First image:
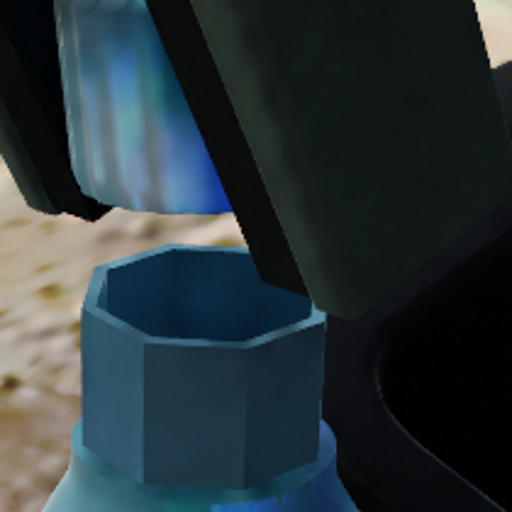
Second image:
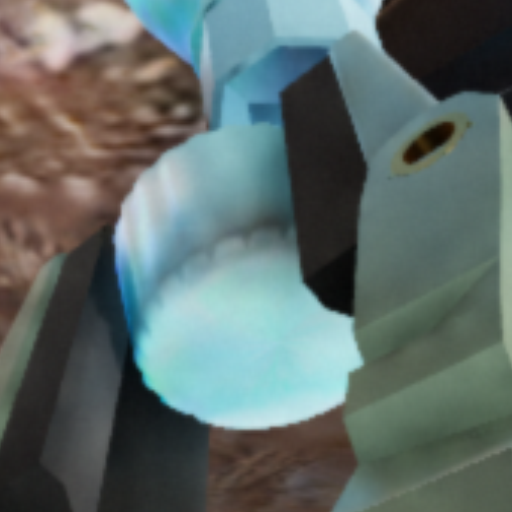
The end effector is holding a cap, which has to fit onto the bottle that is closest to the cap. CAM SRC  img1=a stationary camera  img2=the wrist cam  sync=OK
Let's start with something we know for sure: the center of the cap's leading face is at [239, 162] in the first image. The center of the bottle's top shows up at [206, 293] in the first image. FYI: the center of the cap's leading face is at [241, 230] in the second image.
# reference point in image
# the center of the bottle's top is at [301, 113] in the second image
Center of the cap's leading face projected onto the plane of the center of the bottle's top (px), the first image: [234, 336]
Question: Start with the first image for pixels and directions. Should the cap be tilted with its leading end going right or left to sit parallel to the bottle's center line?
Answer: Left
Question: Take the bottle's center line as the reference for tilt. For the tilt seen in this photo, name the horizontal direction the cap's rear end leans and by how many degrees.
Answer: Left, 7°
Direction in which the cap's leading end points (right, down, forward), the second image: [-0.23, -0.59, 0.77]
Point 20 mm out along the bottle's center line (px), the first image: [210, 110]
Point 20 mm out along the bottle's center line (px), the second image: [326, 217]
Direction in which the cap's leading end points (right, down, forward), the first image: [0.11, 0.93, 0.36]
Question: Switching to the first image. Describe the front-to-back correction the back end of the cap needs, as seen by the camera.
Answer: Leaning toward the camera
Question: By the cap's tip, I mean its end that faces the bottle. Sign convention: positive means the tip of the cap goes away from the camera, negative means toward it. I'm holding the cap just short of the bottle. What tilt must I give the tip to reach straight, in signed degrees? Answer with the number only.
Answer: 5
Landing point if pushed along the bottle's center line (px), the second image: [227, 133]
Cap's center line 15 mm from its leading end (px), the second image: [267, 313]
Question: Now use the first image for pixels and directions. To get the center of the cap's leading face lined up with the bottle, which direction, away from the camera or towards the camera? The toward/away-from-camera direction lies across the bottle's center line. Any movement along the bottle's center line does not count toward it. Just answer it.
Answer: Away
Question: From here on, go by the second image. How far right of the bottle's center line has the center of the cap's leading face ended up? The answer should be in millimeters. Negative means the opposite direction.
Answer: -10
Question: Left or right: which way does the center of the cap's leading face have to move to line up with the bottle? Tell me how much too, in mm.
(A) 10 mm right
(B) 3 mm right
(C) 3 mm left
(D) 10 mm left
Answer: A
